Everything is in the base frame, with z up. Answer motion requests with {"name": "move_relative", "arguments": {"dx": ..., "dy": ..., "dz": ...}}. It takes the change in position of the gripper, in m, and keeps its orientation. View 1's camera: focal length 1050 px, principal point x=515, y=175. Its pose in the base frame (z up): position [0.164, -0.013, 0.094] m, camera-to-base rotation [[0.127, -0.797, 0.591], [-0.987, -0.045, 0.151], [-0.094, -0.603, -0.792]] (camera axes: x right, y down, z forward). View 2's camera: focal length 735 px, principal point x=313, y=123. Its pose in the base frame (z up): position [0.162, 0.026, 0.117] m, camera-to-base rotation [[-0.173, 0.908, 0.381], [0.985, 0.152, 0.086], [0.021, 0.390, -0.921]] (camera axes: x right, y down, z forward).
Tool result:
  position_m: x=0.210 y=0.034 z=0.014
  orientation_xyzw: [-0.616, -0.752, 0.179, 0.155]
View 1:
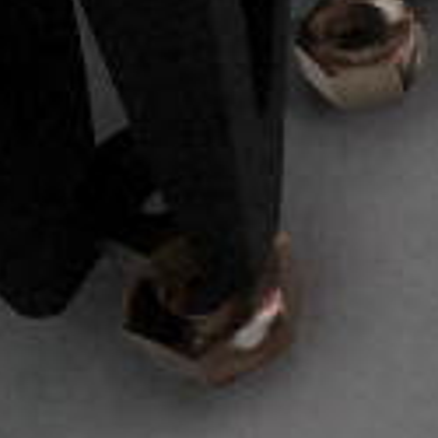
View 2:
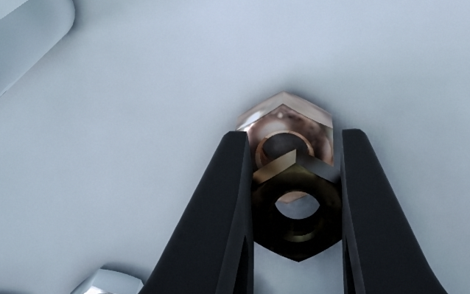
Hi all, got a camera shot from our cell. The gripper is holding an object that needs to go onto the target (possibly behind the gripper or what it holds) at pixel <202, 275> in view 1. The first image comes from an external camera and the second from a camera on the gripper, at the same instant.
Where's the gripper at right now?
x=0.210 y=0.034 z=0.014
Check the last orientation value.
[-0.616, -0.752, 0.179, 0.155]
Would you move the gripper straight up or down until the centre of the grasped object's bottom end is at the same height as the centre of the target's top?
{"name": "move_relative", "arguments": {"dx": 0.000, "dy": 0.000, "dz": -0.003}}
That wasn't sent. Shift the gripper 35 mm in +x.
{"name": "move_relative", "arguments": {"dx": 0.035, "dy": 0.000, "dz": 0.000}}
